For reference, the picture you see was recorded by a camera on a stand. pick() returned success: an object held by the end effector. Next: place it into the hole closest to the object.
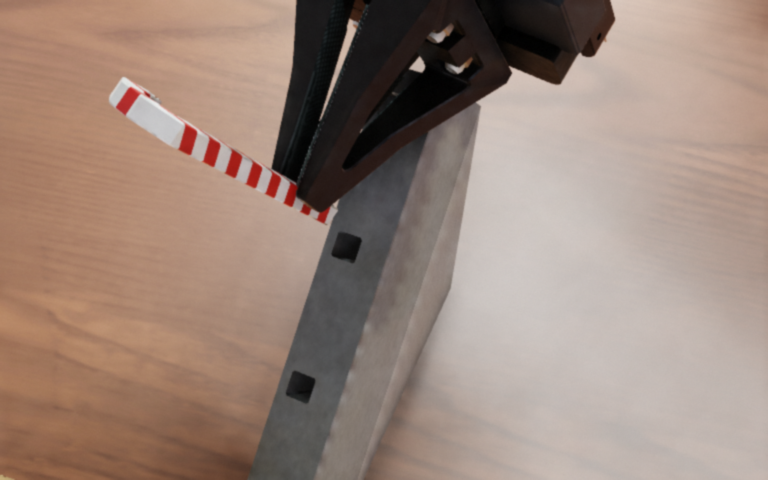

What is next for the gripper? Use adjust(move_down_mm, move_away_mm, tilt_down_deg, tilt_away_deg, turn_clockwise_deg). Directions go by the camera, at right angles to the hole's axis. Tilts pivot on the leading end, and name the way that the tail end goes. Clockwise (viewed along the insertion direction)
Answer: adjust(9.7, 0.5, 7, -4, -16)

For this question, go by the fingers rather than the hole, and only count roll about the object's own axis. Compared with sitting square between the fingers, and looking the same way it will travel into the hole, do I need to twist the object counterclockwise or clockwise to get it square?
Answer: counterclockwise

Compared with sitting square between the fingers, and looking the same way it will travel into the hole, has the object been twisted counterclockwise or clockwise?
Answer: clockwise

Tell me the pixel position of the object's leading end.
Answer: [326, 212]

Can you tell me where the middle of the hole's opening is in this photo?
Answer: [346, 247]

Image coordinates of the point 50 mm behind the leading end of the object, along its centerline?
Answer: [248, 170]

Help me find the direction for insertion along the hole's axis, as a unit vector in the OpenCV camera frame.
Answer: [0.35, 0.08, 0.93]

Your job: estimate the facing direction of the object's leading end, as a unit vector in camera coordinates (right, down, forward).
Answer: [0.39, 0.21, 0.90]

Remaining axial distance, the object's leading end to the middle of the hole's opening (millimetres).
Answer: 23.9 mm

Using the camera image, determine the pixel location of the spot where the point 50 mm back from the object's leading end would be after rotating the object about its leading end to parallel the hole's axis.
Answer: [254, 193]

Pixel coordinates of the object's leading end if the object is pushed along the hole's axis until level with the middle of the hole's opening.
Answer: [354, 220]
